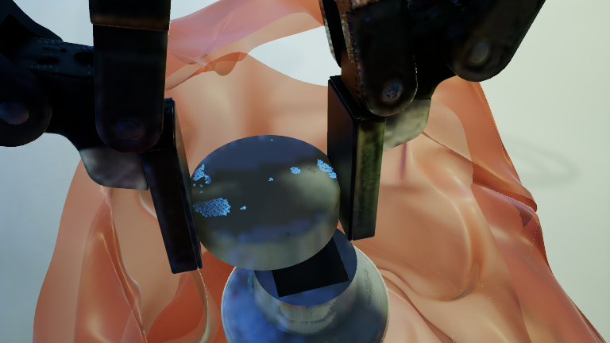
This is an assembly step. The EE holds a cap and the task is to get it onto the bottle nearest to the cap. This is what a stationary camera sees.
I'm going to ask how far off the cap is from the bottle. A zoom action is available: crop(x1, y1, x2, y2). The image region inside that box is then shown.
crop(110, 13, 440, 343)
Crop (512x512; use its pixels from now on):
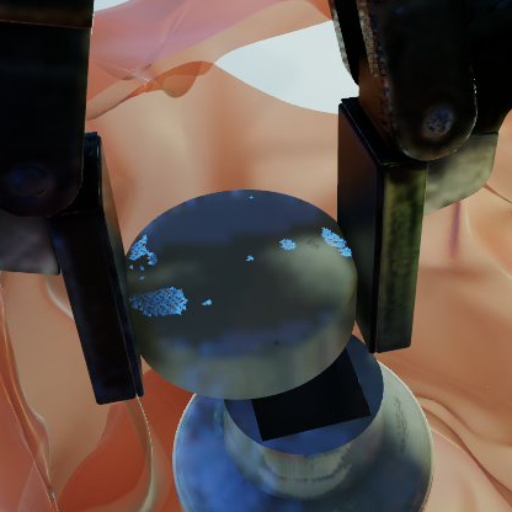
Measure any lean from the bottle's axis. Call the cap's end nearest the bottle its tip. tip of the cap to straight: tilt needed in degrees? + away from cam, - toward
+2°
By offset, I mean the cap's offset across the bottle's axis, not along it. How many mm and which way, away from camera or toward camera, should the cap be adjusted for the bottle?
2.6 mm toward the camera.
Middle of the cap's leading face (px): (243, 307)
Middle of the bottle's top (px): (303, 382)
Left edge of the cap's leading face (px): (131, 312)
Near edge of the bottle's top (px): (308, 455)
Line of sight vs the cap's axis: 43°
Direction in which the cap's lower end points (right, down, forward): [0.00, 0.73, 0.68]
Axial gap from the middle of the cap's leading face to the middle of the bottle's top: 19.9 mm
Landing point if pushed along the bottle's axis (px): (249, 374)
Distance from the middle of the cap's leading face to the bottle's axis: 10.5 mm
